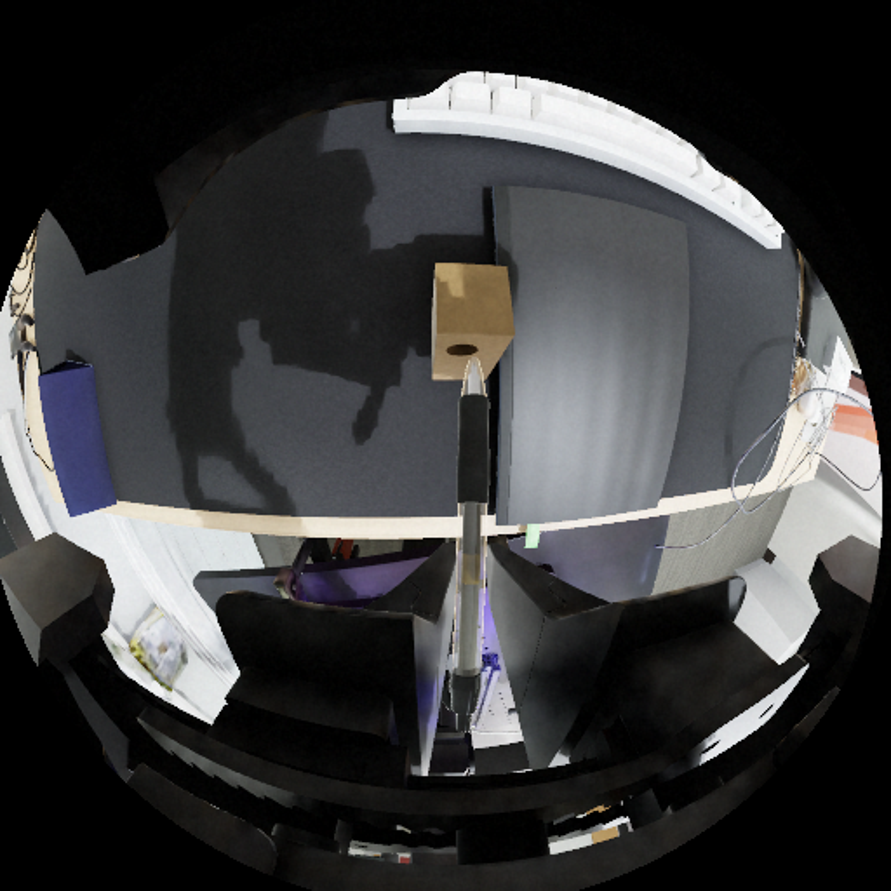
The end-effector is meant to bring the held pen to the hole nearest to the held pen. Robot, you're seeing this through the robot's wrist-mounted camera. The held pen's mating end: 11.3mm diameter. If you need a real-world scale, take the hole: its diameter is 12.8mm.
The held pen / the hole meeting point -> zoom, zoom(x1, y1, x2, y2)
zoom(390, 270, 570, 450)
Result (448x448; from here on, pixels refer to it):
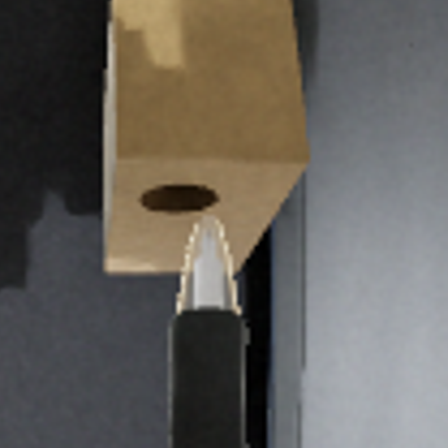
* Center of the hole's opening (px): [178, 199]
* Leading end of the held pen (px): [207, 222]
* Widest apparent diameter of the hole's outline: 80 px
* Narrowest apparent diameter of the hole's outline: 30 px
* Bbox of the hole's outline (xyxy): [139, 183, 218, 213]
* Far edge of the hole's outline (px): [180, 213]
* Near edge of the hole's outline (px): [177, 183]
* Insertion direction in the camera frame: [-0.02, -1.00, 0.09]
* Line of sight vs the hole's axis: 68.0 degrees
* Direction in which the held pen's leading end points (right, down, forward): [0.03, -0.97, 0.25]
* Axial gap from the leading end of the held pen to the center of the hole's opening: 5.1 mm
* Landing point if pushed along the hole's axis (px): [206, 192]
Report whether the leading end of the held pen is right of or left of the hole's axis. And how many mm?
4.5 mm right
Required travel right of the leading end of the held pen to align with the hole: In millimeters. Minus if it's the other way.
-4.5
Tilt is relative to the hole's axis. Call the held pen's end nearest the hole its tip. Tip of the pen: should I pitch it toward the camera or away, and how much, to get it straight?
Toward, 9.9°
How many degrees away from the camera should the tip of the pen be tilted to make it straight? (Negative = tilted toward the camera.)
-9.9°
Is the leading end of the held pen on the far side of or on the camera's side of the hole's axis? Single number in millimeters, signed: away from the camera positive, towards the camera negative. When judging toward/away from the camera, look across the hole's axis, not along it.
-2.5
